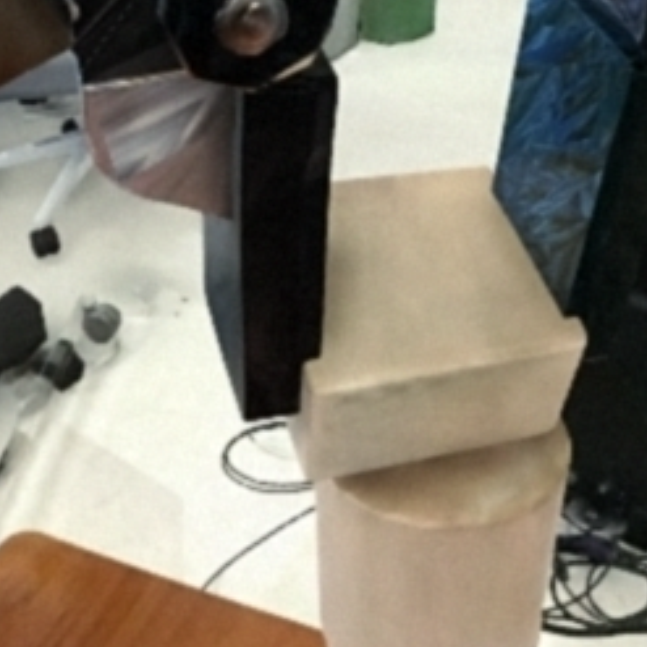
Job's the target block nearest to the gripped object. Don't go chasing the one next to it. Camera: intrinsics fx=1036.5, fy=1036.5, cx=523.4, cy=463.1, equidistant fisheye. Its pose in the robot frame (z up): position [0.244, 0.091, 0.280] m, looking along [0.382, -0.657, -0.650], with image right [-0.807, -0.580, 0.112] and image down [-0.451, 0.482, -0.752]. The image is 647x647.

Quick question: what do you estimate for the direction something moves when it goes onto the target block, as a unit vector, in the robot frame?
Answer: [0.00, 0.00, -1.00]
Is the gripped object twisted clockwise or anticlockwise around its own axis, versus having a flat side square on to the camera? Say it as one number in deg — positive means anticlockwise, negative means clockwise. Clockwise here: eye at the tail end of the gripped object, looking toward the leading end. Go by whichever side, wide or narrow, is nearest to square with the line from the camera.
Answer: 25
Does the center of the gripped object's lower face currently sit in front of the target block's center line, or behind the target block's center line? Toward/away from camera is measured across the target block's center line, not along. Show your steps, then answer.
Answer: Leading end at [395, 357], target block at [443, 433]
Gap along the axis ≈ 4.6 mm
Pushed straight on, it lands at [393, 389]
Its miss has a component of 40.4 px away from the viewer
Scale that way ≈ 5.47 px/mm
Offset = 40.4 / 5.47 = 7.4 mm
So: behind
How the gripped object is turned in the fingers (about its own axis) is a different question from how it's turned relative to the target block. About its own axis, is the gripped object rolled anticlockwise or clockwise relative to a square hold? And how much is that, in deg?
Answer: 1° anticlockwise
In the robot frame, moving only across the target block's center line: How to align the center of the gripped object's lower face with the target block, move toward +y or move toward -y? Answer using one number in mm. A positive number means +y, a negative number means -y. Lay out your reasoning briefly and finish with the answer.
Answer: Move to the right ≈ 5.9 mm, along [-0.79, -0.62, 0.00]
Move away from the viewer ≈ -7.4 mm, along [0.62, -0.79, 0.00]
y: 5.9 × -0.62 + -7.4 × -0.79 = 2.2 mm
So: 2.2
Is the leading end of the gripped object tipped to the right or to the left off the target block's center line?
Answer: left
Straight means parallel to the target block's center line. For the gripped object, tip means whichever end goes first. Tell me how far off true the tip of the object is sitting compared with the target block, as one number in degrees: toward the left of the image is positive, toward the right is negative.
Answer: 5°
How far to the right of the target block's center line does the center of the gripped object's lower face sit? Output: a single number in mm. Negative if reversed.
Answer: -5.9
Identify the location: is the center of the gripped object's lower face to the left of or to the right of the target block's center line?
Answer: left
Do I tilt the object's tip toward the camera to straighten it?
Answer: Yes.
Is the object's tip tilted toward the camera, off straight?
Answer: No.
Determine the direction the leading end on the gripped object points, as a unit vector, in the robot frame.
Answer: [0.19, -0.10, -0.98]
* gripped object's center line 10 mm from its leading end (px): [406, 294]
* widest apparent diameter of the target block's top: 260 px
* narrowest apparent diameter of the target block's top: 165 px
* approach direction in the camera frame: [-0.11, 0.75, 0.65]
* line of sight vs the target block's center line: 51°
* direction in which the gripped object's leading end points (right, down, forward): [-0.21, 0.60, 0.77]
